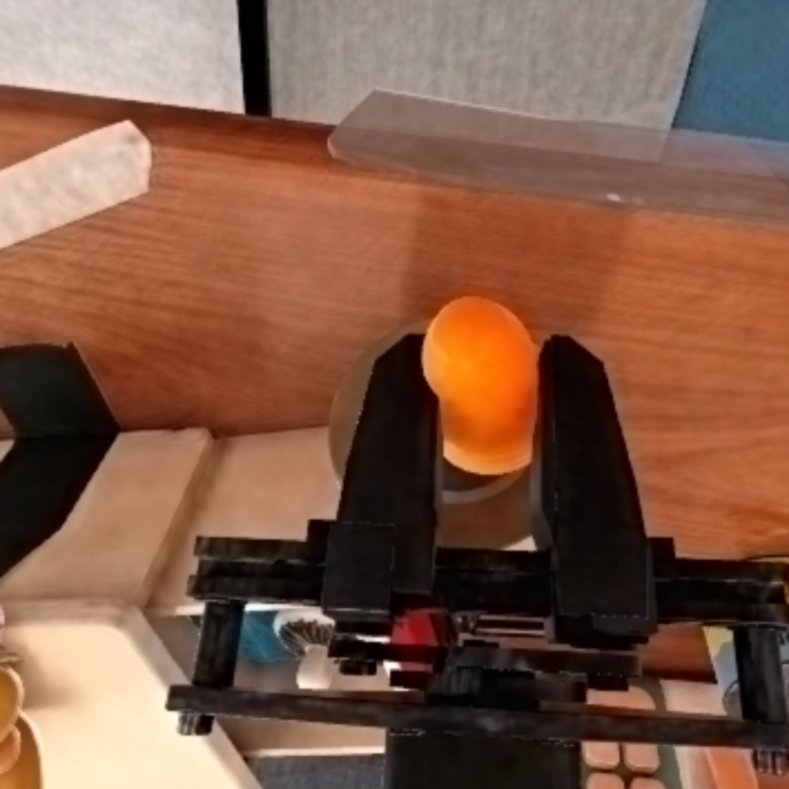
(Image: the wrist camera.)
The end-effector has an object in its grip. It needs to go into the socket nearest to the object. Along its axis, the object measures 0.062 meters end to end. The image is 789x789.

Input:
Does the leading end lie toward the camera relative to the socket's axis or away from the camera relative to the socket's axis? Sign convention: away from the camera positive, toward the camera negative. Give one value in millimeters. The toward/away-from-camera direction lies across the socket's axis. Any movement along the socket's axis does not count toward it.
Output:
-3

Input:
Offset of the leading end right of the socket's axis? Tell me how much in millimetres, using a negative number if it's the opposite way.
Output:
9

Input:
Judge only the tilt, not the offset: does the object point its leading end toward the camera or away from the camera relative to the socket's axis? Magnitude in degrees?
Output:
9 degrees away

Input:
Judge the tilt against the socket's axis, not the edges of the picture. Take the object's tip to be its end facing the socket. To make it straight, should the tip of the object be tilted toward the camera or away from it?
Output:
The tip should be tilted 9° toward the camera.

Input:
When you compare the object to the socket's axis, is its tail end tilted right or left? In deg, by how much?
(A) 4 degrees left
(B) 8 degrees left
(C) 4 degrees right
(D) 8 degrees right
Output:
B

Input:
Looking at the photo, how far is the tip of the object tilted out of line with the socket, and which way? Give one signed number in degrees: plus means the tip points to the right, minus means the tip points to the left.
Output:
8°
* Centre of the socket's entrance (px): (456, 426)
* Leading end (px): (492, 412)
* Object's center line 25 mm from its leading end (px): (482, 381)
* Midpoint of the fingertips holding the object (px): (489, 354)
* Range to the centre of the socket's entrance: 18.5 cm
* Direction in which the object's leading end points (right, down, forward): [0.16, 0.32, 0.93]
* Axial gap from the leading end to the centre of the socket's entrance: 20 mm
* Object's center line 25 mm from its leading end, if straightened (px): (502, 366)
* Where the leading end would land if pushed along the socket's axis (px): (486, 441)
